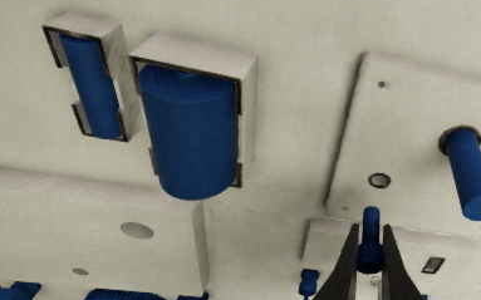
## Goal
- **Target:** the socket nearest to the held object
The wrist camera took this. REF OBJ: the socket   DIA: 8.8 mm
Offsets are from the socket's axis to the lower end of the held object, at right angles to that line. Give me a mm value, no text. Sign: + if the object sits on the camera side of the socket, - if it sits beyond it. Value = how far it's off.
4.8
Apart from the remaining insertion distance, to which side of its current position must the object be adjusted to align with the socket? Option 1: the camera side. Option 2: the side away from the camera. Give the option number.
2
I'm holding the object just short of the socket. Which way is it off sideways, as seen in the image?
Left.
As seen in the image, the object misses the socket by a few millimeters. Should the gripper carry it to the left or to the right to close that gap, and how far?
To the right, 3.6 mm
